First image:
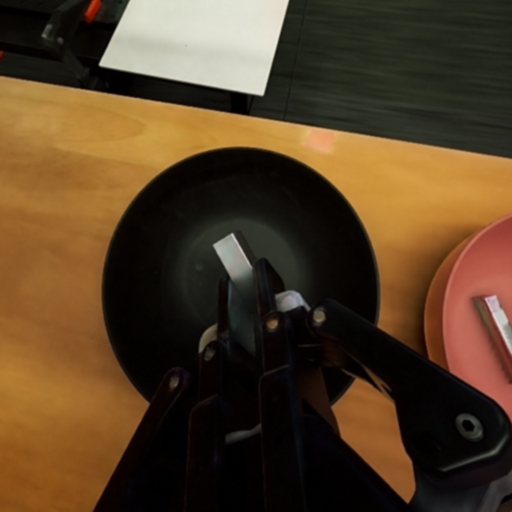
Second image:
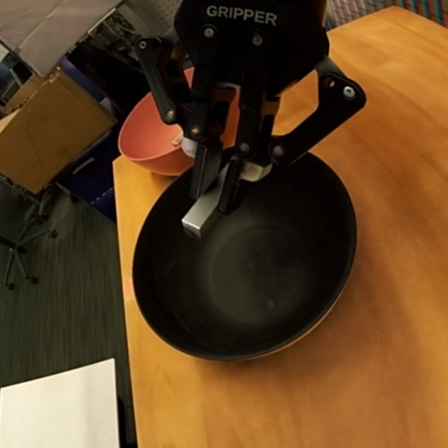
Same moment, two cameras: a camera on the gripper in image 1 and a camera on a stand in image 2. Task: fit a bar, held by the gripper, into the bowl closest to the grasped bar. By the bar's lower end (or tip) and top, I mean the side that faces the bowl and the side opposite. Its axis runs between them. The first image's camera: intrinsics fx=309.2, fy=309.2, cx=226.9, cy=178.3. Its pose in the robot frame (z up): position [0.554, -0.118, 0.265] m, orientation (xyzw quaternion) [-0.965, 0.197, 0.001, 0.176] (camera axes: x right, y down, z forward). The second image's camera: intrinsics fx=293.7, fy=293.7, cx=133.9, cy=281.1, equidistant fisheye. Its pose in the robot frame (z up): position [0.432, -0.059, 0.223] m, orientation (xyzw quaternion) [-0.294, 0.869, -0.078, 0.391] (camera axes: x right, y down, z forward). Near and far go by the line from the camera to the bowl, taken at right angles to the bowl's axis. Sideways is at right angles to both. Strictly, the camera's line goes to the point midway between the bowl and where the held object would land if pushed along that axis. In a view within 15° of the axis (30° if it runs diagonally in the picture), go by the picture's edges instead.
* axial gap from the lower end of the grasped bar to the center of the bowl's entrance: 13.9 mm
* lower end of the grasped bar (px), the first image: [255, 278]
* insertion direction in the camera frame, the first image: [0.07, 0.34, 0.94]
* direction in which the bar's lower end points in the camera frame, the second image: [0.31, 0.40, 0.87]
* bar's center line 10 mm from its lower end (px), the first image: [252, 284]
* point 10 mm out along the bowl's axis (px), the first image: [236, 270]
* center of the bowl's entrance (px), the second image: [228, 232]
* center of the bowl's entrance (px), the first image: [236, 271]
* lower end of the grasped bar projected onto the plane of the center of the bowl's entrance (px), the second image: [226, 218]
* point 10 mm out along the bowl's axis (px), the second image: [222, 224]

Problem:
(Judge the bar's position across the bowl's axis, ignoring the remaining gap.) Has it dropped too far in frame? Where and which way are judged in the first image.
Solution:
Yes

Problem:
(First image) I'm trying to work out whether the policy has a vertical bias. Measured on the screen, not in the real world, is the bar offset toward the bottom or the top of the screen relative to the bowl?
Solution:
Bottom

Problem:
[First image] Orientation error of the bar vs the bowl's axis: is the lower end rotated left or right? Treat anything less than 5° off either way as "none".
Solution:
right
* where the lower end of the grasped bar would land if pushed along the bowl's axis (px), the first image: [255, 279]

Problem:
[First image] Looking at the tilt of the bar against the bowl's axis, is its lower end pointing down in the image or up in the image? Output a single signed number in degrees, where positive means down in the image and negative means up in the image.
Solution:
-18.7

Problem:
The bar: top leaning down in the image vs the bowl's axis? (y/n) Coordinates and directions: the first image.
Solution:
yes
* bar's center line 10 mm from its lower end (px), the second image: [216, 197]

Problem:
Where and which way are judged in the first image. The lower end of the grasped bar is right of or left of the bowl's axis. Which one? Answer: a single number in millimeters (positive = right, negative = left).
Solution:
11.2
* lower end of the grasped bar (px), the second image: [218, 207]
